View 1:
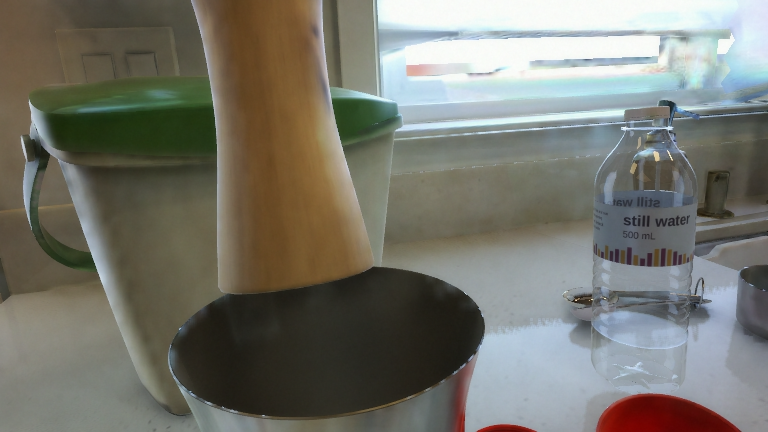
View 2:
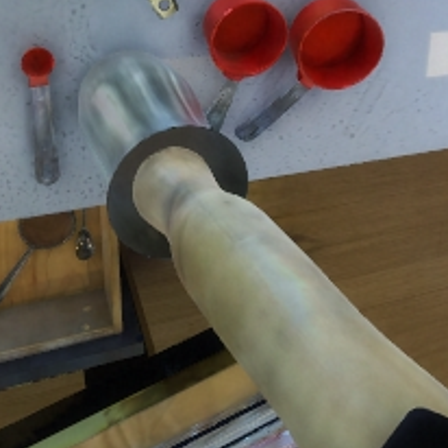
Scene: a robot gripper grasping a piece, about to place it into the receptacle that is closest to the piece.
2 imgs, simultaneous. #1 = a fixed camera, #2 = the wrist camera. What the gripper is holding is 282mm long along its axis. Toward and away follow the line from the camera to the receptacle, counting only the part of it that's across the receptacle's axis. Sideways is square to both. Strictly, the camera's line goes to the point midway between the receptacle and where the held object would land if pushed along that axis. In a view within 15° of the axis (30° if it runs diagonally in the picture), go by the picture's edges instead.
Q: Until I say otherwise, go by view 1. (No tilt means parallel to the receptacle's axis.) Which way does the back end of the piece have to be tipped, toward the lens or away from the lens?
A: Toward the lens
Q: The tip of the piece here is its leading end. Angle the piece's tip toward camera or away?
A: away
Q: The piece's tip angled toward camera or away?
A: toward
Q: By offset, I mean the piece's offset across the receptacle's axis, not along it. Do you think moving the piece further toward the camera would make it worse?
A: No
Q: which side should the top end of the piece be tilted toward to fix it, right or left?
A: right
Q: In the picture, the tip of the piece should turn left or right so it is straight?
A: left
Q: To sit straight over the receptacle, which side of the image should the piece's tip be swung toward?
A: Left
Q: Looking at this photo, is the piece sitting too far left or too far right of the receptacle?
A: It's sitting too far left.
